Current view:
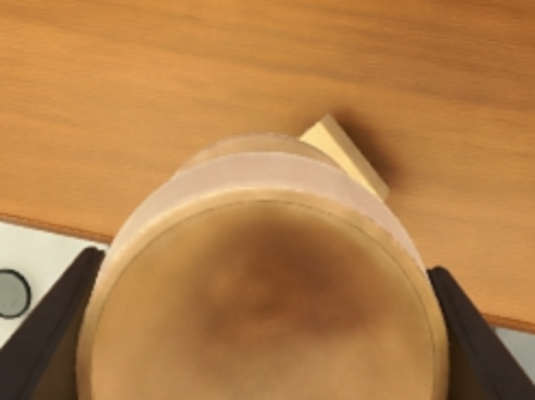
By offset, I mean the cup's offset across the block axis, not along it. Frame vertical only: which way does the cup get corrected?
Toward the bottom

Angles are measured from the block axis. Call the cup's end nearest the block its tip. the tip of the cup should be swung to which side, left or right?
right

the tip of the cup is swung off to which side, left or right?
left

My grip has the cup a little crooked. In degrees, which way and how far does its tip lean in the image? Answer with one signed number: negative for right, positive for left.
15.1°

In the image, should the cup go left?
Yes
